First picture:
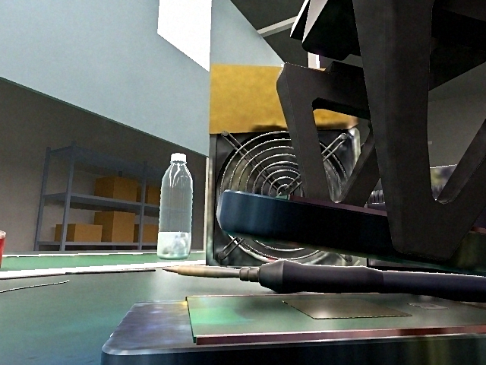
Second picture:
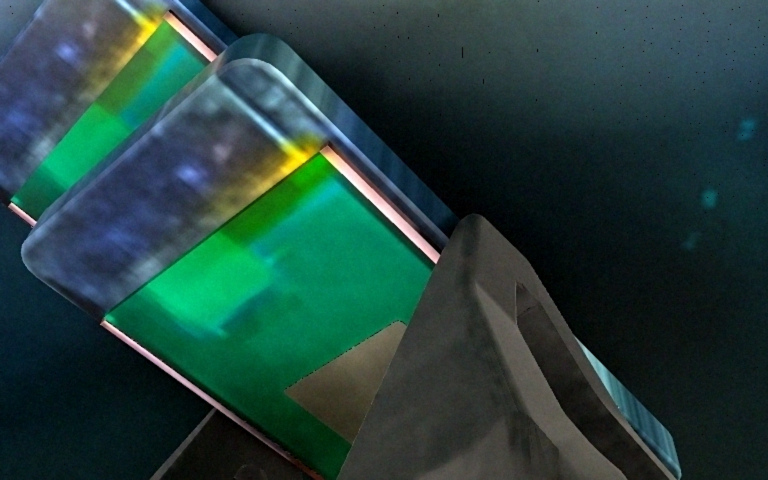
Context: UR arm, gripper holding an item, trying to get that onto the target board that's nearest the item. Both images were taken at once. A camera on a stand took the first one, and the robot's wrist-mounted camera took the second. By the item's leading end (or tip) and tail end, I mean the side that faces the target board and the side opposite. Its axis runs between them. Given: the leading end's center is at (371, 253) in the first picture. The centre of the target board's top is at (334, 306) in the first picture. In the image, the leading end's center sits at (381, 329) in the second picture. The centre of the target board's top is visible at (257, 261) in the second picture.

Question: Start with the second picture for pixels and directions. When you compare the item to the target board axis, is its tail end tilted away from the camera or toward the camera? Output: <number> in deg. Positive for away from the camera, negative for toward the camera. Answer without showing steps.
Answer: 10
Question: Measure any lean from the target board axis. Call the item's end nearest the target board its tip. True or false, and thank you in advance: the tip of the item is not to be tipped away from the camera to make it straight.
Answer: False
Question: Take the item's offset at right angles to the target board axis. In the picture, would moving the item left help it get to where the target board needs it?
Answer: Yes
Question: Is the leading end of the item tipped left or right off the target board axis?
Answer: left
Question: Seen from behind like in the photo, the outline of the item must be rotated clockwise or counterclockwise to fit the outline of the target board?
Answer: counterclockwise
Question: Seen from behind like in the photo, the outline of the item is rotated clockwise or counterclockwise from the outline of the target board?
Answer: clockwise
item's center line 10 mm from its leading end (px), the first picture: (375, 224)
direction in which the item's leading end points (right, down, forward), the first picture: [-0.16, 0.98, -0.08]
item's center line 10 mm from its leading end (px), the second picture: (378, 370)
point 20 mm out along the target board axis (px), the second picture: (234, 315)
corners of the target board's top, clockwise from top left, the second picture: (167, 9), (504, 315), (326, 456), (3, 205)
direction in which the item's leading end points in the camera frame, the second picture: [0.06, -0.61, 0.79]
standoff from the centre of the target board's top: 14.9 mm
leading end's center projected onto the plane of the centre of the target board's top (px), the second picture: (386, 288)
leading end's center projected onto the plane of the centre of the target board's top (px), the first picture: (374, 297)
